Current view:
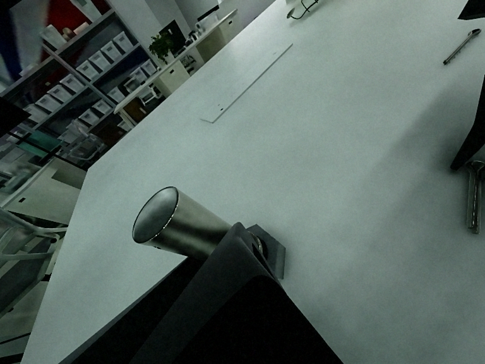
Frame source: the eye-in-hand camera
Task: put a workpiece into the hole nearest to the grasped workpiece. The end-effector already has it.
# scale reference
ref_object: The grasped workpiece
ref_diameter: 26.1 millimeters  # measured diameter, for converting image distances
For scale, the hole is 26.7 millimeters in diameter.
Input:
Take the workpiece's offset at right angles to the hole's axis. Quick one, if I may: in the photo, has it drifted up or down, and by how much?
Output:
Down, 1.6 mm
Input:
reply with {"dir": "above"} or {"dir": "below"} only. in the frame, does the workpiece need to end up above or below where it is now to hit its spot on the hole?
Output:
{"dir": "above"}
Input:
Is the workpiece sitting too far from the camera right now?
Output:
No
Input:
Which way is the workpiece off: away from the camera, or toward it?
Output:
toward
